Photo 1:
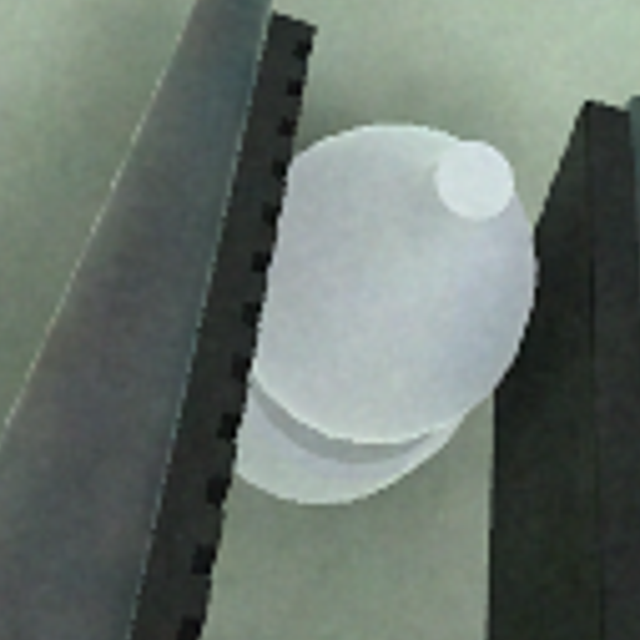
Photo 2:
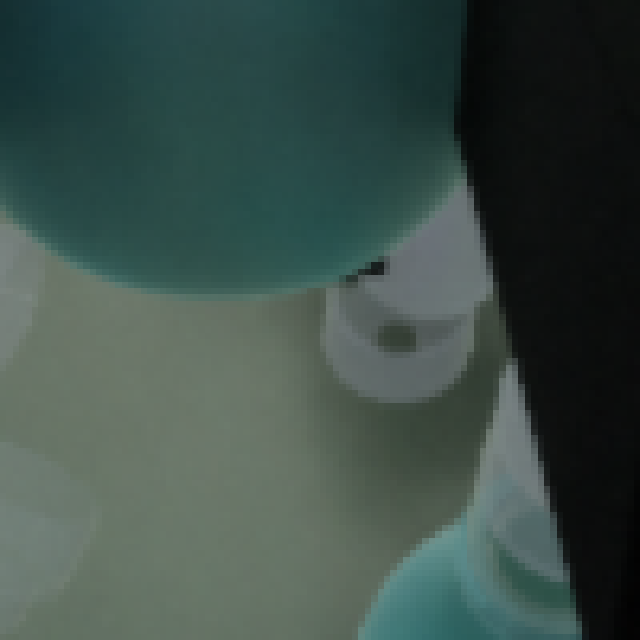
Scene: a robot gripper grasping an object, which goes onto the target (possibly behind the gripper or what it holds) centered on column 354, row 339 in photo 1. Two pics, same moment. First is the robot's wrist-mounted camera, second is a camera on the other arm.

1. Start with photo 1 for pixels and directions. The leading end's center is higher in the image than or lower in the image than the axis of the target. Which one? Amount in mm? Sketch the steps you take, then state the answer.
Leading end at (369, 294), target at (354, 339)
Gap along the axis ≈ 10.5 mm
Pushed straight on, it lands at (329, 323)
Its miss has a component of 14.3 px up in the image
Scale that way ≈ 14.29 px/mm
Offset = 14.3 / 14.29 = 1.0 mm
Final answer: Higher, 1.0 mm

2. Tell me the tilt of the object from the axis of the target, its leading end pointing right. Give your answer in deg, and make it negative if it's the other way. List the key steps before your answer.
Leading end at (369, 294)
20 mm back along its center line: (448, 209)
If it were straight, that would be at (462, 226)
The difference has a component of 13.6 px left
At about 16.2 px/mm, that's 13.6 / 16.2 = 0.8 mm
Its rear end leans asin(0.8 / 20) = 2° that way, so its leading end points right
Final answer: 2

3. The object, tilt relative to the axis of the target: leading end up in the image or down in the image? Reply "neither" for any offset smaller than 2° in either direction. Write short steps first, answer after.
Leading end at (369, 294)
20 mm back along its center line: (448, 209)
If it were straight, that would be at (462, 226)
The difference has a component of 15.9 px up in the image
At about 16.91 px/mm, that's 15.9 / 16.91 = 0.9 mm
Its rear end leans asin(0.9 / 20) = 3° that way, so its leading end points down in the image
Final answer: Down

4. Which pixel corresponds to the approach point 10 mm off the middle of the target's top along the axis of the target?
(394, 312)

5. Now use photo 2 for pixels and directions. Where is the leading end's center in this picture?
(426, 252)

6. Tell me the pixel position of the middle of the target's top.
(403, 296)

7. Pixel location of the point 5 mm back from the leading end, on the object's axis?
(432, 231)

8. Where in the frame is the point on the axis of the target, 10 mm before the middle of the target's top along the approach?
(409, 252)

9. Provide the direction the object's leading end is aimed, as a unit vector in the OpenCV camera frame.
[-0.05, 0.69, 0.72]

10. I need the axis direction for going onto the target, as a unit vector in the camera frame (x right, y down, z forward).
[0.00, 0.71, 0.70]

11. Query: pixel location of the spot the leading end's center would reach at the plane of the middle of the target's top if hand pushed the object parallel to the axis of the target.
(419, 298)

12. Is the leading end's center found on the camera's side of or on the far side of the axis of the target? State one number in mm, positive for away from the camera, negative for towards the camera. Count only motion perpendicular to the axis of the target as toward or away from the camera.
0.0
